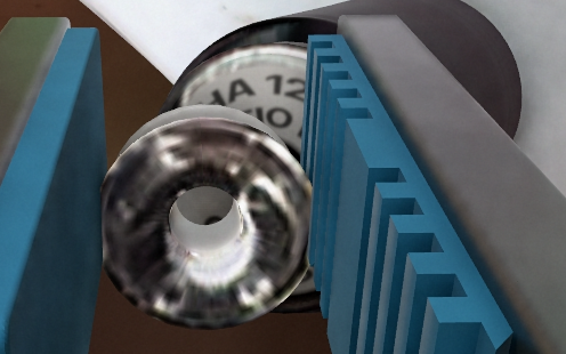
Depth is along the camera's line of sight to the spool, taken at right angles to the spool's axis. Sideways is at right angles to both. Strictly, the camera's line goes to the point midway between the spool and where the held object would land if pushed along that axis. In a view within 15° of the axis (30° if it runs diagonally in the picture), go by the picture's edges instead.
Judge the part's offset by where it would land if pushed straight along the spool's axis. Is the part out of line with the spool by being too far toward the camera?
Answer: No
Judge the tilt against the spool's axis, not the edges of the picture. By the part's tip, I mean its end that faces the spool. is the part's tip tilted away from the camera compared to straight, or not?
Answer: yes
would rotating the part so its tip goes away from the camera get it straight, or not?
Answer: no
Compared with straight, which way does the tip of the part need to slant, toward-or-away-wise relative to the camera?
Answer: Toward the camera
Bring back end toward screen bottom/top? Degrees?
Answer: Toward screen top, 17°
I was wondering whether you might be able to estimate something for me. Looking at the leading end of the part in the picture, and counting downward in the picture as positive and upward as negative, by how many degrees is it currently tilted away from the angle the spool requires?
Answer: -17°
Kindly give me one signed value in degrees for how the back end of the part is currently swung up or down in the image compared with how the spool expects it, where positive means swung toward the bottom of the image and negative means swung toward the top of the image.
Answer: +17°
